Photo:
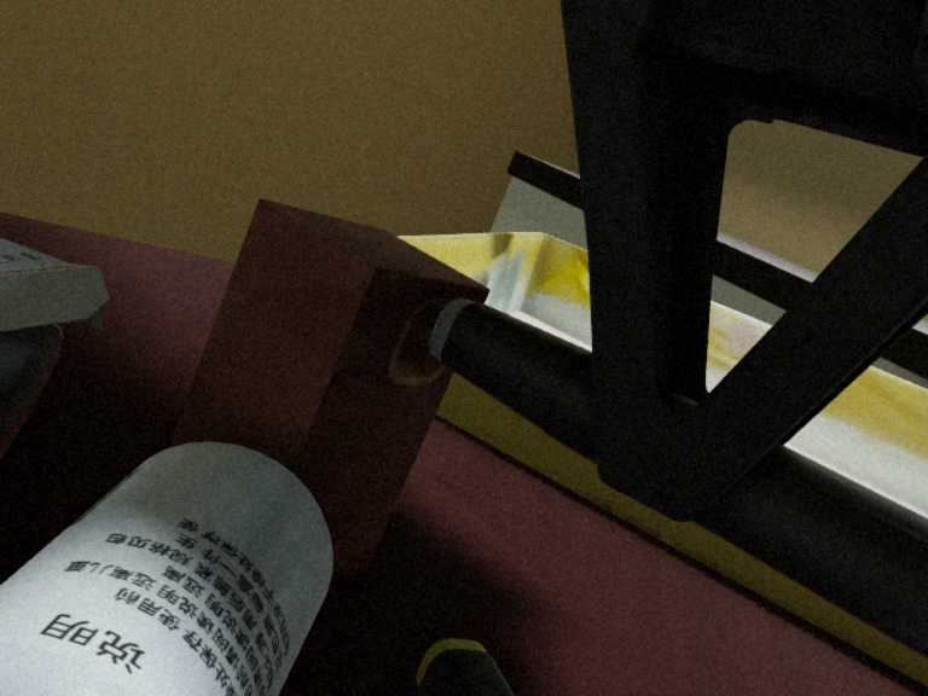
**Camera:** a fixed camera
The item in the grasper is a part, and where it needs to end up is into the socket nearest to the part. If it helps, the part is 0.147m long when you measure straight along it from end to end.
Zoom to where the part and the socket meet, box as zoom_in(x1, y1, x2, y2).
zoom_in(340, 140, 650, 450)
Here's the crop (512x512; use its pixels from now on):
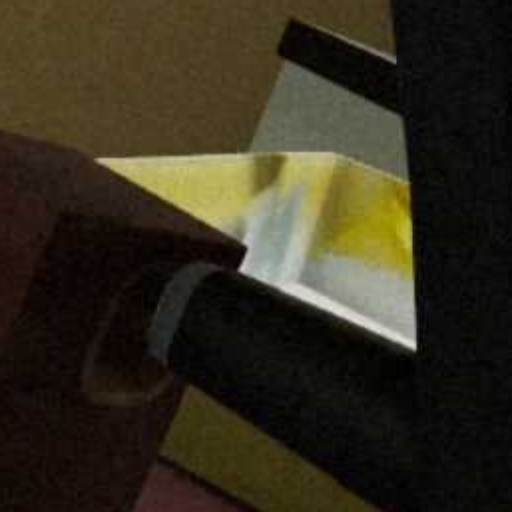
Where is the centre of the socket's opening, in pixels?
[147, 334]
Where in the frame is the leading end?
[182, 308]
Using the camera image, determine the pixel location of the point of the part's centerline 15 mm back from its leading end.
[298, 372]
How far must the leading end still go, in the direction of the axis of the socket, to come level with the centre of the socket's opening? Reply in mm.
3.0 mm
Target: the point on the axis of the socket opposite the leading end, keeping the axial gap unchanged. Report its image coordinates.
[167, 347]
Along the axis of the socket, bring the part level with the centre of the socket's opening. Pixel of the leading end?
[161, 295]
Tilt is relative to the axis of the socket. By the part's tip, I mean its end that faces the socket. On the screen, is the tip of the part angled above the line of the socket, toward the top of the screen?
No
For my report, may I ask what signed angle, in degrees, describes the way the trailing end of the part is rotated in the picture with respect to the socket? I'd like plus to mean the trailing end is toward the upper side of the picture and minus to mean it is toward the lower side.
+3°
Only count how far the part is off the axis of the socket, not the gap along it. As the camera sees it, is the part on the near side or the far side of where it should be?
the near side
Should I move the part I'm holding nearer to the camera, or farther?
I should move it farther.
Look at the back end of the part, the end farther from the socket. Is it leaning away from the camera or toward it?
Away
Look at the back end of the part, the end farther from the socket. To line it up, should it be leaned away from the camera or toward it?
Toward it
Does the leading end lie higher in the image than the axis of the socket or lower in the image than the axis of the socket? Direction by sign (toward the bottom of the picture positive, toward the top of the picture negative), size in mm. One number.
-4.3
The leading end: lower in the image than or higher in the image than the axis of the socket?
Higher
